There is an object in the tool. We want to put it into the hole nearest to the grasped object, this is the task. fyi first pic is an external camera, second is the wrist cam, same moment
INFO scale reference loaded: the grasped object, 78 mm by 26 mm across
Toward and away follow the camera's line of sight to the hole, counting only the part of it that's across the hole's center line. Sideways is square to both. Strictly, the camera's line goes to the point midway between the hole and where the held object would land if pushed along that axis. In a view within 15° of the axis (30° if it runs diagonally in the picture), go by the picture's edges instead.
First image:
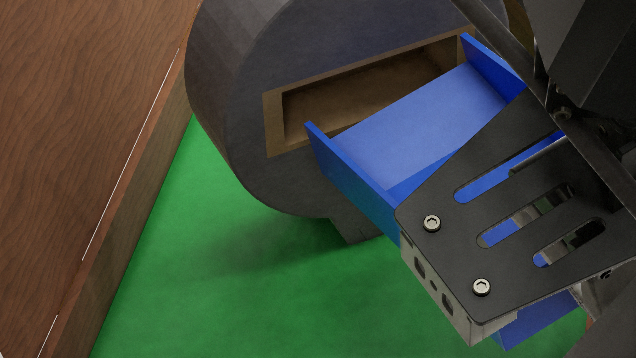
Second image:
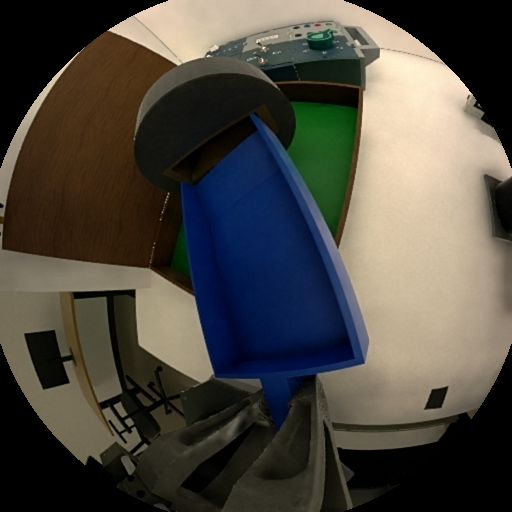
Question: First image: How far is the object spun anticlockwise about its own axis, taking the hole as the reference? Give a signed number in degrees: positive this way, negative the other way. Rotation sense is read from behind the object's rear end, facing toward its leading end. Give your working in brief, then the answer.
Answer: Across its leading end, its midline runs from [312, 148] to [472, 56]
Matched to the hole, that would run from [308, 133] to [475, 72]
So it's rolled about 11° anticlockwise
Final answer: +11

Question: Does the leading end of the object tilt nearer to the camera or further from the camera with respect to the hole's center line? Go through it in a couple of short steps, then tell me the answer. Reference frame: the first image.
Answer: If it were straight, the object would be seen about 46° from end-on
It's seen about 39° from end-on
Its rear end leans 46 - 39 = 7° nearer to the camera, so its leading end points further from the camera
Final answer: Further
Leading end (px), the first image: [393, 102]
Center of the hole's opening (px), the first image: [371, 90]
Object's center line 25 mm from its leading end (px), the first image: [424, 127]
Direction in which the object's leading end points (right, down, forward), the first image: [-0.45, -0.44, 0.77]
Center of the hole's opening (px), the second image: [218, 149]
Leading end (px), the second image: [224, 157]
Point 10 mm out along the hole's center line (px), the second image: [221, 157]
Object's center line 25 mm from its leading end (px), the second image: [230, 179]
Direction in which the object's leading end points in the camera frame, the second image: [-0.27, -0.90, 0.33]
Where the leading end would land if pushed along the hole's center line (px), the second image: [220, 145]
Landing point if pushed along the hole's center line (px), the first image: [377, 83]

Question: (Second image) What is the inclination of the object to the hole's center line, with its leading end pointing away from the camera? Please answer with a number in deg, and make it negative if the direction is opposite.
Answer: +9

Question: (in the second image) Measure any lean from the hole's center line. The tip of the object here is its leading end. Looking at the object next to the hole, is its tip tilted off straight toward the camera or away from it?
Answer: Its tip is tilted off away from the camera.

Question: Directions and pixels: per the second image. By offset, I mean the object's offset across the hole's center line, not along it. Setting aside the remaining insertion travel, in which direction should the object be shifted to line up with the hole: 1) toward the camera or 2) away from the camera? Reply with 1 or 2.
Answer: 2

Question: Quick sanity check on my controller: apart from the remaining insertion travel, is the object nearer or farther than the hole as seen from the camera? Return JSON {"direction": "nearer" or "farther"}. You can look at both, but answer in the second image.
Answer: {"direction": "nearer"}
